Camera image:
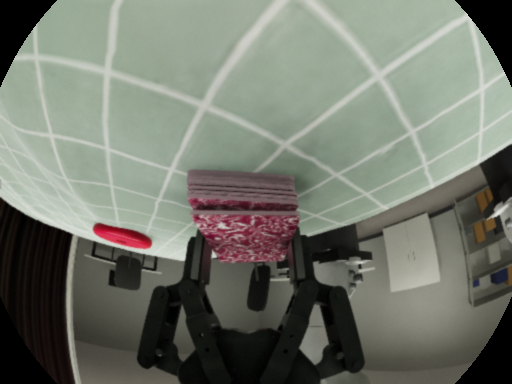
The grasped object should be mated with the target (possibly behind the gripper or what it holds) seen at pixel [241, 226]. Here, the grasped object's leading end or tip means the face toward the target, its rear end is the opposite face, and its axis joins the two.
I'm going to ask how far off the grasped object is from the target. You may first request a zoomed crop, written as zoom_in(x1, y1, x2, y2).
zoom_in(80, 90, 350, 360)
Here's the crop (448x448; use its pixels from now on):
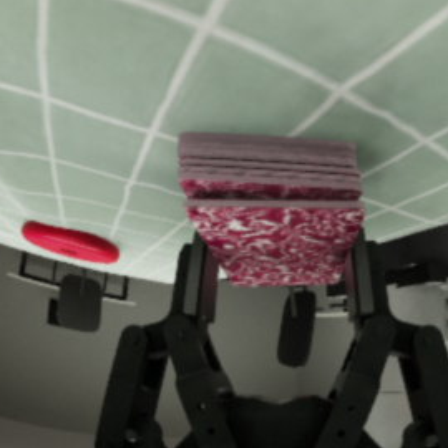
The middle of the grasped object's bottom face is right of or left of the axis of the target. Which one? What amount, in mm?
5.4 mm right
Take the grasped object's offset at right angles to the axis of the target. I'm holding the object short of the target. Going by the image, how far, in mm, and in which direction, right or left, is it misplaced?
5.4 mm, right
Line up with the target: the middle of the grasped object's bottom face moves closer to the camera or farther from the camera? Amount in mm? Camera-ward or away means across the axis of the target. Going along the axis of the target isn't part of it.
Unclear from this view: somewhere between 7.0 mm closer and 3.0 mm farther. I'd look again from closer, or from another side.
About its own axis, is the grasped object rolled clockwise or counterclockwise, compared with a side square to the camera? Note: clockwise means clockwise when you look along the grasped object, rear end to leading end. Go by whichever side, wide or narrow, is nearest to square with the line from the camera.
counterclockwise
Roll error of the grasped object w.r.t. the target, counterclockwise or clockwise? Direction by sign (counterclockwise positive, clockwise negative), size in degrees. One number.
7
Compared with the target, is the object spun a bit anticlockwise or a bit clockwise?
anticlockwise
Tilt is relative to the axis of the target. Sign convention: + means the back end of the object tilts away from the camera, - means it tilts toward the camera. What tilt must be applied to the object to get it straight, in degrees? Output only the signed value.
+9
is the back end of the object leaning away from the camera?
no
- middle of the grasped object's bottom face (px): (279, 250)
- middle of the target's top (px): (267, 225)
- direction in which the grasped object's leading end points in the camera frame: [0.00, -0.81, 0.59]
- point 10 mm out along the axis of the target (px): (266, 248)
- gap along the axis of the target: 9.8 mm
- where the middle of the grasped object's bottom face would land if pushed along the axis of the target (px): (279, 228)
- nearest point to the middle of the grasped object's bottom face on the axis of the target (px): (266, 248)
